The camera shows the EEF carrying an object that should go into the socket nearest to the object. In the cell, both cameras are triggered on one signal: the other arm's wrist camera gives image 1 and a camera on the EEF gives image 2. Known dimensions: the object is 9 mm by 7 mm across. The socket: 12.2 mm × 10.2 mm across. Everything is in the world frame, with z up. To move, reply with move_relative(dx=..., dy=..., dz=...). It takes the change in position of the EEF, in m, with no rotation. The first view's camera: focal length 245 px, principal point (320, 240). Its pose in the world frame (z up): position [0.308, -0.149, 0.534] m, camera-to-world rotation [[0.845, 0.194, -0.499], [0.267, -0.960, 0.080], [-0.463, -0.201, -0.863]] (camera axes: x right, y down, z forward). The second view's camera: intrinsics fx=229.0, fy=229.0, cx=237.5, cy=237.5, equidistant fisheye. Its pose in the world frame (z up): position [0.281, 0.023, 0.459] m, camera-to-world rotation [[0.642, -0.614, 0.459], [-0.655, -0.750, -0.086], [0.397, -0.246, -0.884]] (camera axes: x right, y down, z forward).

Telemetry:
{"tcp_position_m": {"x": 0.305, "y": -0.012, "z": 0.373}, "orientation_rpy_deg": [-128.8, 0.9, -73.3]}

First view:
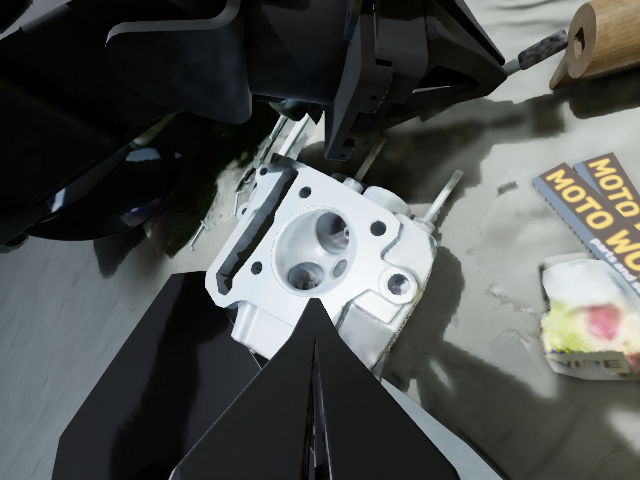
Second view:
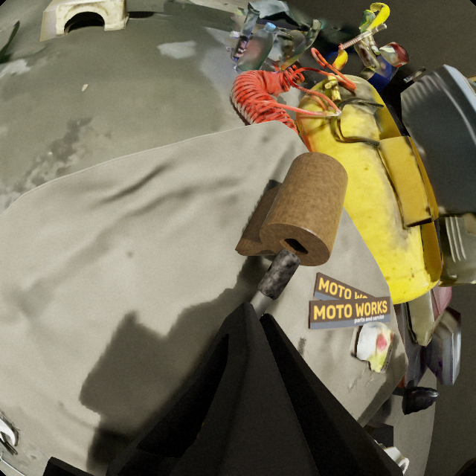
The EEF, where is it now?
{"x": 0.305, "y": -0.012, "z": 0.373}
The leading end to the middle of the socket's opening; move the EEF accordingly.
move_relative(dx=0.006, dy=0.000, dz=-0.005)
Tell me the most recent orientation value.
[-128.8, 0.9, -73.3]
